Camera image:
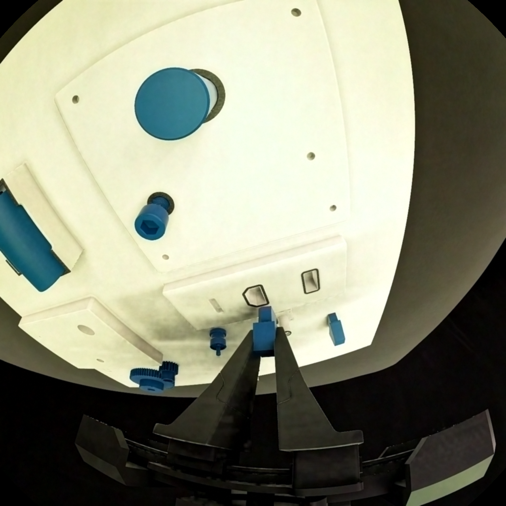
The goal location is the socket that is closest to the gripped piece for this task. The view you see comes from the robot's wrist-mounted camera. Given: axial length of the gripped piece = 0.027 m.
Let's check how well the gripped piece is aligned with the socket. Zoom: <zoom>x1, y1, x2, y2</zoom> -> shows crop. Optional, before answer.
<zoom>210, 270, 320, 380</zoom>
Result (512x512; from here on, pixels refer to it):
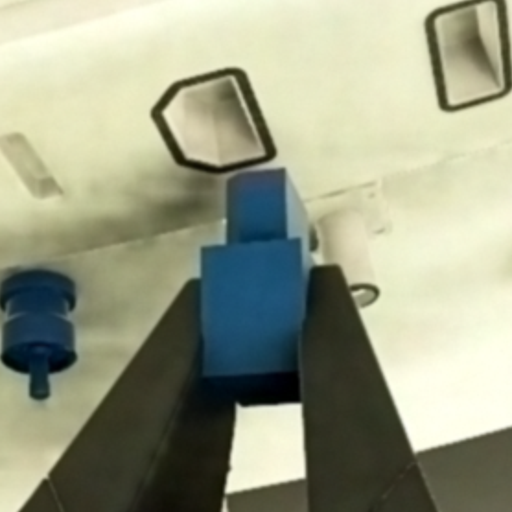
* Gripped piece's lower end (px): (267, 193)
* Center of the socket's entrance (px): (213, 127)
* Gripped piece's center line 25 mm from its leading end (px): (271, 378)
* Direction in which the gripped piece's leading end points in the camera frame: [0.00, -0.80, 0.60]
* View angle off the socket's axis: 52.5 degrees
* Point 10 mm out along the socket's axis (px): (221, 185)
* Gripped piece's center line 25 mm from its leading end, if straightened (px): (296, 363)
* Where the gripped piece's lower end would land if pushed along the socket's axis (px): (254, 121)
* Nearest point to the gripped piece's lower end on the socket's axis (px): (223, 199)

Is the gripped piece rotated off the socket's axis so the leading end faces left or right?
Right

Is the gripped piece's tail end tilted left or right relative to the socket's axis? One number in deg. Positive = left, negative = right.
7.5

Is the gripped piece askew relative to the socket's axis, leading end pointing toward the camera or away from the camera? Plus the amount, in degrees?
Toward, 11.7 degrees

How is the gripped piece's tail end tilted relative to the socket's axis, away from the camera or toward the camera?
Away

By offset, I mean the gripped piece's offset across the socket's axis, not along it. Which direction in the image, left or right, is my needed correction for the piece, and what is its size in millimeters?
Left, 5.7 mm
